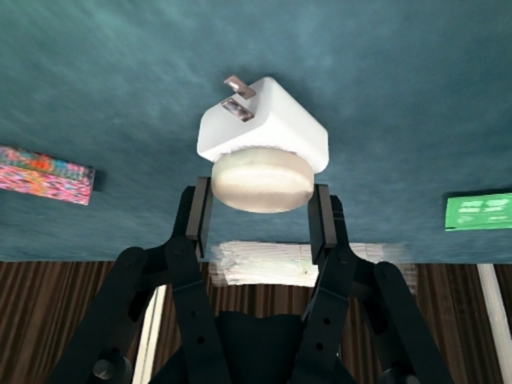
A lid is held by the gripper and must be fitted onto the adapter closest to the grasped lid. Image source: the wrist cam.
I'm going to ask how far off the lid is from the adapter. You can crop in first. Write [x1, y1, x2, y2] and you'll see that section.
[150, 40, 350, 240]
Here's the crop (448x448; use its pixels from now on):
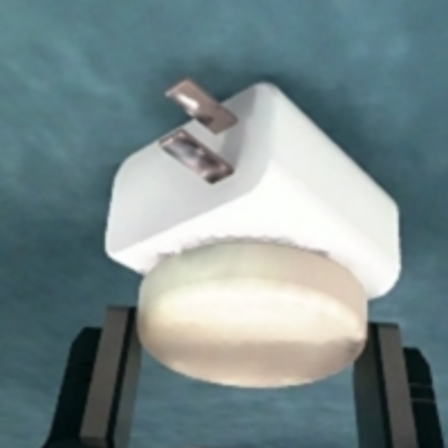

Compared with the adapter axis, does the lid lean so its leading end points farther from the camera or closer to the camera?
Farther

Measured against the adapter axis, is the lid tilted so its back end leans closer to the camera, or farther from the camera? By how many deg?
Closer, 2.3°

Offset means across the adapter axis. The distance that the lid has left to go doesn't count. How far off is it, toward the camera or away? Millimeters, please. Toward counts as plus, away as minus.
-9.0 mm

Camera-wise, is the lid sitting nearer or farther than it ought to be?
farther

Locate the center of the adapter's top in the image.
(253, 278)

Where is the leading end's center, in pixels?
(252, 303)

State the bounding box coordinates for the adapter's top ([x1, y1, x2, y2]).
[107, 193, 392, 335]

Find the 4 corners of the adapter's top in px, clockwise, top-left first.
(107, 260), (257, 193), (392, 295), (250, 335)

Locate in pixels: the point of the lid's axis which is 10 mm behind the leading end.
(250, 340)

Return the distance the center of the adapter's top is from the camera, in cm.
16.0 cm

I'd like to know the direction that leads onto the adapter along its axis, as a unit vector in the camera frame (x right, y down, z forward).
[0.05, -0.92, 0.39]

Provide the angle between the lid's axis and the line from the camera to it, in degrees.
61.7°

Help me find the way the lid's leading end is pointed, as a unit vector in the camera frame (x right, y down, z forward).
[0.05, -0.90, 0.42]

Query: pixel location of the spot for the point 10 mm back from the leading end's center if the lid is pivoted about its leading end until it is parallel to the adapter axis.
(250, 340)

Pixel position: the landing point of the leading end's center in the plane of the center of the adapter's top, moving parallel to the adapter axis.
(253, 295)
